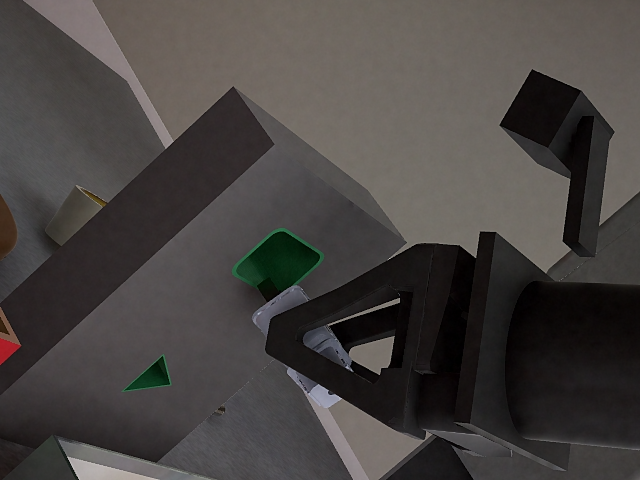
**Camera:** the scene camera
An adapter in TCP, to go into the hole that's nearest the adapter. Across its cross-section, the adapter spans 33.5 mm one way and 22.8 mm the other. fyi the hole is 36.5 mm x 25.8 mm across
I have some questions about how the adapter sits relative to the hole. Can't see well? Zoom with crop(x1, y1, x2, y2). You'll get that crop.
crop(150, 170, 360, 380)
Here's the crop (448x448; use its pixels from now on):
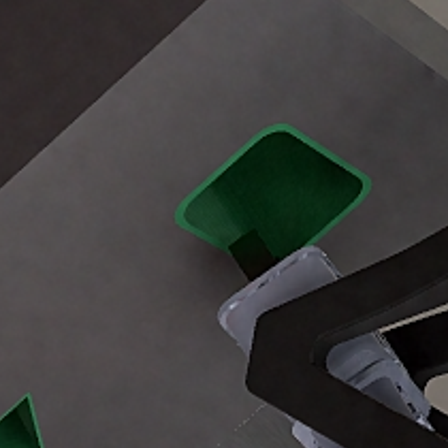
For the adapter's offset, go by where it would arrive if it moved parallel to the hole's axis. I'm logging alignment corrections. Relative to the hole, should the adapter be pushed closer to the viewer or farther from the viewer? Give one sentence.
It should be pushed closer to the viewer.
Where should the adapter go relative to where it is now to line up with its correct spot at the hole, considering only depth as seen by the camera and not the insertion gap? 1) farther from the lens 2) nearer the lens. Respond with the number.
2
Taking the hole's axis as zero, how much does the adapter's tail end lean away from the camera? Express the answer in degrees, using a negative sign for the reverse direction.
1
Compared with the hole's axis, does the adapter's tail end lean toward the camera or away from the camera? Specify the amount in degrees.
1° away
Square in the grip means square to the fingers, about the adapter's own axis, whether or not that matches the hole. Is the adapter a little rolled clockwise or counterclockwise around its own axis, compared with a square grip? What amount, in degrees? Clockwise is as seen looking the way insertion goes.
12° clockwise
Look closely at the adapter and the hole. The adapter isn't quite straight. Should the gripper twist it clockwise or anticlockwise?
anticlockwise
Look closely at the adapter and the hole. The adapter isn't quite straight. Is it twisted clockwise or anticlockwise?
clockwise
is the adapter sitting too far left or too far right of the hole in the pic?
too far left
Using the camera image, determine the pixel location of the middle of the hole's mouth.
(275,200)
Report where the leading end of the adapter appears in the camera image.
(253,252)
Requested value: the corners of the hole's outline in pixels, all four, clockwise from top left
(174,215), (276,124), (371,186), (274,272)
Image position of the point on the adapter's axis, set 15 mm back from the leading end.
(290,309)
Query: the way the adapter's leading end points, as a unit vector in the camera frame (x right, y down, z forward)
[-0.49, -0.69, 0.54]
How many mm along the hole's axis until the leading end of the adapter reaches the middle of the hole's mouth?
4 mm
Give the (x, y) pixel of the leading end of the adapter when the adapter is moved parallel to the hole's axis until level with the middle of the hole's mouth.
(243,236)
